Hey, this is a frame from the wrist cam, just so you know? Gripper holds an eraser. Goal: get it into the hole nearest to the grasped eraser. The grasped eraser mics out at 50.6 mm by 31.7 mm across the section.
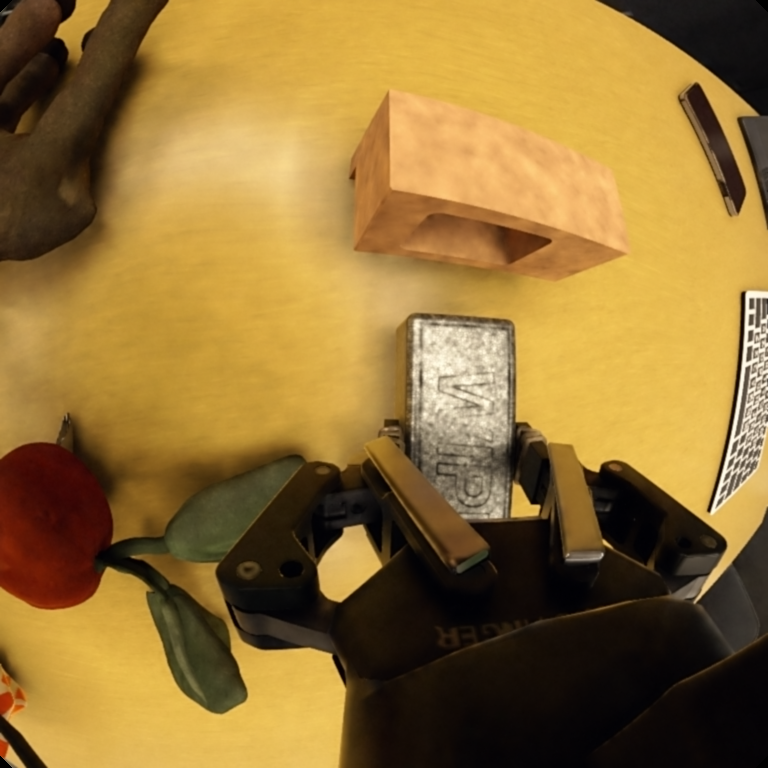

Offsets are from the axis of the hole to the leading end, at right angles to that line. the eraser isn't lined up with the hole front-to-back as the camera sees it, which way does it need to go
forward, toward the camera

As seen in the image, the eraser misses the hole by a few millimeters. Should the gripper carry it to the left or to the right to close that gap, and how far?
To the right, 11 mm

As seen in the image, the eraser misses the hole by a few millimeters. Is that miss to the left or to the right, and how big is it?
To the left, 11 mm

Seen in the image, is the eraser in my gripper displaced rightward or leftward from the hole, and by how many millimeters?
Leftward, 11 mm
